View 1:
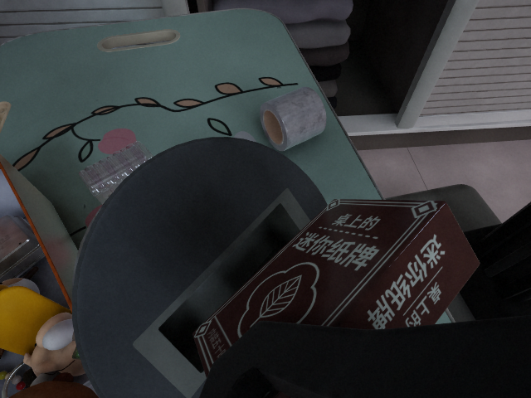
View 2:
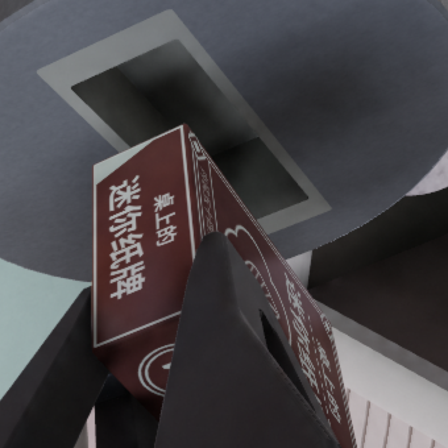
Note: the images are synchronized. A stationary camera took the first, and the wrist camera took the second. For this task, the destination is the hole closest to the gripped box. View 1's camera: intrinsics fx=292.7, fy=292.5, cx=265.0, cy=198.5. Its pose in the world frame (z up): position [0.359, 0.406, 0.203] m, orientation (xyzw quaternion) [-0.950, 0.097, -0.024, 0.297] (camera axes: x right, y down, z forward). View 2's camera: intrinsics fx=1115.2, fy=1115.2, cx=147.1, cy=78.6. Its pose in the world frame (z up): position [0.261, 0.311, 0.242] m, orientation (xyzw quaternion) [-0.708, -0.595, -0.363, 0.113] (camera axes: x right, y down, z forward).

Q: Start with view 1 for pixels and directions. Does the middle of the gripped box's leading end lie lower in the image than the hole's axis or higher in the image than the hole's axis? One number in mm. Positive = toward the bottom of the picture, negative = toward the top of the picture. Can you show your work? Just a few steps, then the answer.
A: Leading end at [286, 280], hole at [245, 277]
Gap along the axis ≈ 21.0 mm
Pushed straight in, it lands at [252, 275]
Its miss has a component of 4.0 px toward the top of the picture
Scale that way ≈ 2.74 px/mm
Offset = 4.0 / 2.74 = 1.5 mm
Answer: -1.5

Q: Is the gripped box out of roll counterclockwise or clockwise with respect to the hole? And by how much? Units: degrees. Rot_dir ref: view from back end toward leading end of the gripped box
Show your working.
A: Across its leading end, its midline runs from [212, 354] to [348, 219]
Matched to the hole, that would run from [211, 354] to [348, 219]
So it's rolled about 1° counterclockwise
Answer: Counterclockwise, 1 deg

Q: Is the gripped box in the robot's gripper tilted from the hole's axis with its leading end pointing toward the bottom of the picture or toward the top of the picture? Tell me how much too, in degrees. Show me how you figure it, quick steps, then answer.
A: Leading end at [286, 280]
30 mm back along its center line: [344, 316]
If it were straight, that would be at [363, 293]
The difference has a component of 25.3 px toward the bottom of the picture
At about 4.51 px/mm, that's 25.3 / 4.51 = 5.6 mm
Its back end leans asin(5.6 / 30) = 11° that way, so its leading end points toward the top of the picture
Answer: Up, 11 deg

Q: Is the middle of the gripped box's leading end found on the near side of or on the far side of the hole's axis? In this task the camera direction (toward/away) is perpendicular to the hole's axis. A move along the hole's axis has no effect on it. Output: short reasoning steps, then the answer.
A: View 1: leading end at [286, 280], hole at [245, 277]
View 2: leading end at [219, 248], hole at [200, 148]
Let g be the gap along the axis, d the offset away from view 1's camera, and s the offset downward in view 1
s ≈ -1.5 mm
In view 1 it looks 13.0 mm out along the axis: 0.5 g + 0.86 d + 0.01 s = 13.0
In view 2 it looks 19.1 mm out along the axis: 0.82 g + 0.47 d - 0.33 s = 19.1
Solving: g = 21.0 mm, d = 2.9 mm
Answer: Far side

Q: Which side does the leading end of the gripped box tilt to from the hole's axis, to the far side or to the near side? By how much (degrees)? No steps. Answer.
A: Far side, 9 deg
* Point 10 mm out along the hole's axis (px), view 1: [259, 280]
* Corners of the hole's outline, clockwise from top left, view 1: [280, 202], [307, 241], [201, 373], [157, 329]
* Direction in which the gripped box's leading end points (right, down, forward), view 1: [-0.37, -0.01, 0.93]
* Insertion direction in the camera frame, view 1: [-0.55, 0.13, 0.83]
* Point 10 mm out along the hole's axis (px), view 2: [209, 190]
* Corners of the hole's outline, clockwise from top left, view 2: [69, 87], [177, 38], [310, 198], [218, 234]
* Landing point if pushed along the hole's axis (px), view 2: [200, 157]
